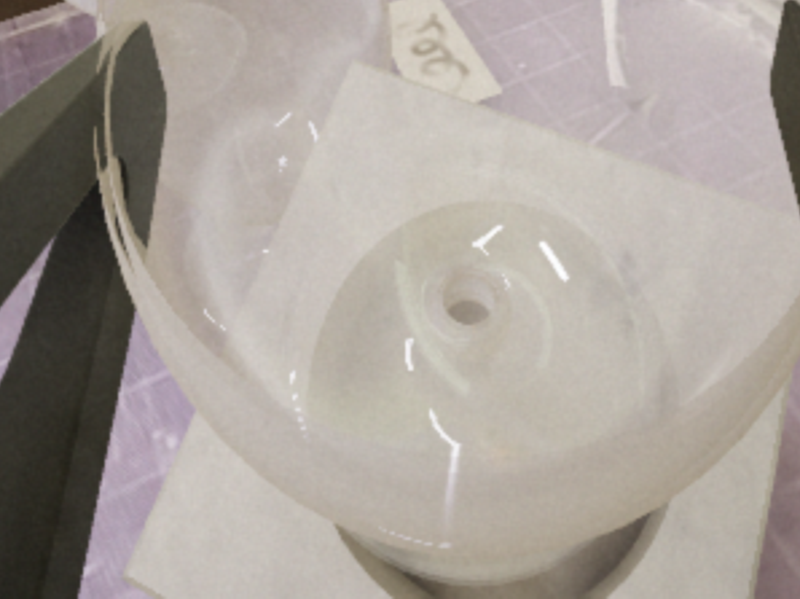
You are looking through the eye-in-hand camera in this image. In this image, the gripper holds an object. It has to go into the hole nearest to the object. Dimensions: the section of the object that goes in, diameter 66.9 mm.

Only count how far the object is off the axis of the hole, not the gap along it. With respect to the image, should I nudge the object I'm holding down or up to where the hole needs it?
down

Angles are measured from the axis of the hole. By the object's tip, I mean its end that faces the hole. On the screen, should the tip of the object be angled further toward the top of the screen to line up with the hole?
Yes

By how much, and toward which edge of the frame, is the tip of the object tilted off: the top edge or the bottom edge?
9° toward the bottom edge
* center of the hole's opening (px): [489, 395]
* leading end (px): [468, 346]
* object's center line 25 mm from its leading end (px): [468, 301]

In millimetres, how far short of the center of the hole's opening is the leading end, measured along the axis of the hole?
Hard to tell from nearly end-on: about 4 to 25 mm. A side view would help.
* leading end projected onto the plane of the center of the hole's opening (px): [472, 353]
